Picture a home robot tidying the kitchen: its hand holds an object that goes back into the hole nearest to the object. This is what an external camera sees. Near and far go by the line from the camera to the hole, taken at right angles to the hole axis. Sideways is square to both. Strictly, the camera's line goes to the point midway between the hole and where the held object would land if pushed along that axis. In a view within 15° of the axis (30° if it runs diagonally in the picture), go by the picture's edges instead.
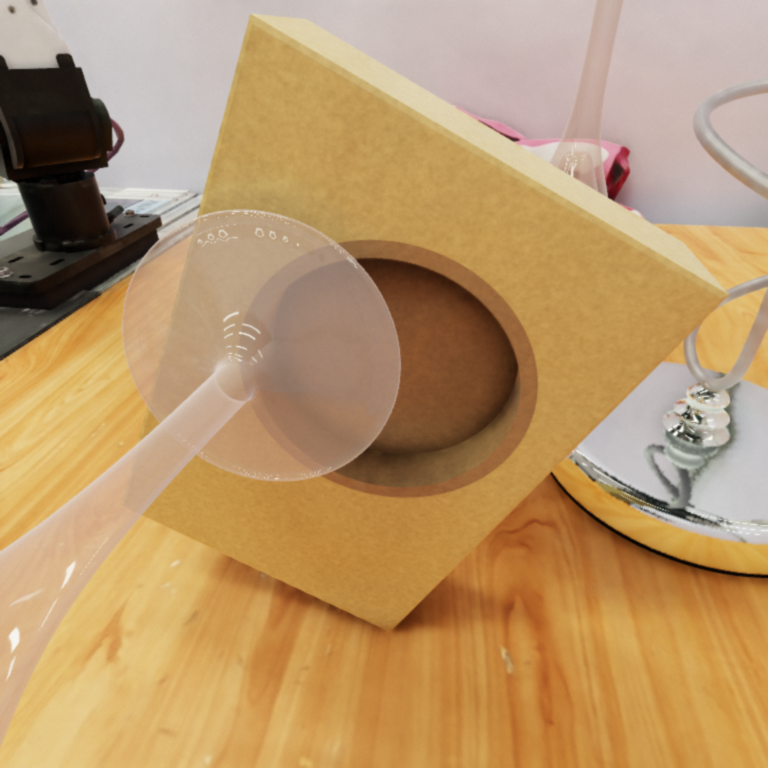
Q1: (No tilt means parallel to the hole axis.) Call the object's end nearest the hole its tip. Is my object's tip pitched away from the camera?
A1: Yes.
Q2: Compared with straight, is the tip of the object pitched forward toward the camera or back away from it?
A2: The tip is pitched back away from the camera.
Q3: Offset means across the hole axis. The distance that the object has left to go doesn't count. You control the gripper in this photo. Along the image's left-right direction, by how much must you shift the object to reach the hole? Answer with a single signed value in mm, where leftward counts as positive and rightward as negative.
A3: -30.9 mm
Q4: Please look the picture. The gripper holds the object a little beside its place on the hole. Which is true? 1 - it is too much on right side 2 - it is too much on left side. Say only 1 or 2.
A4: 2
